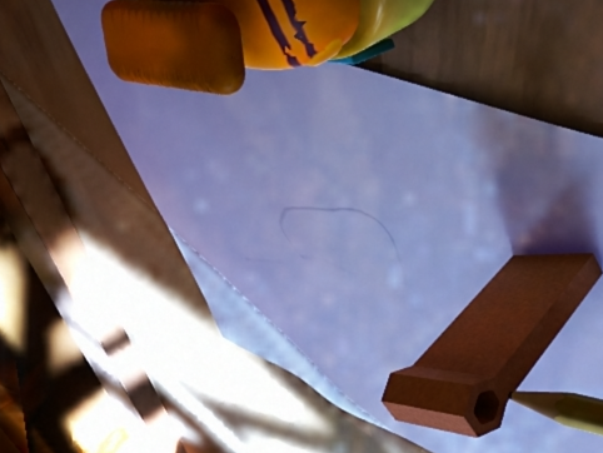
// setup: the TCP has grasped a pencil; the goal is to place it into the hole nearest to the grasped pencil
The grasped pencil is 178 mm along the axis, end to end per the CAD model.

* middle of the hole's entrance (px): [486, 406]
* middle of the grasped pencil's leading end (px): [509, 394]
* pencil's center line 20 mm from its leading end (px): [578, 411]
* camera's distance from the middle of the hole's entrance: 19.1 cm
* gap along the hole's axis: 8.2 mm
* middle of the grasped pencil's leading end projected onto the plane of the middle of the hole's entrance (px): [486, 391]
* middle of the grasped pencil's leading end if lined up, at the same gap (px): [509, 411]

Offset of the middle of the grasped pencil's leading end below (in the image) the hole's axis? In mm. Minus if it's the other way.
-3.7

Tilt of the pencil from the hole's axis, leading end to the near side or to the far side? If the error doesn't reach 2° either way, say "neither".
near side

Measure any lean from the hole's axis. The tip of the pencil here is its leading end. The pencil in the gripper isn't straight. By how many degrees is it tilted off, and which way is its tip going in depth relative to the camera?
9°, tip toward the camera

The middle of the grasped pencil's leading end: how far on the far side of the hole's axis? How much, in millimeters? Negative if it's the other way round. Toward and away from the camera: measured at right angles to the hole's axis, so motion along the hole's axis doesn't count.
-1.3
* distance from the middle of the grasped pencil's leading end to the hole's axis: 3.9 mm
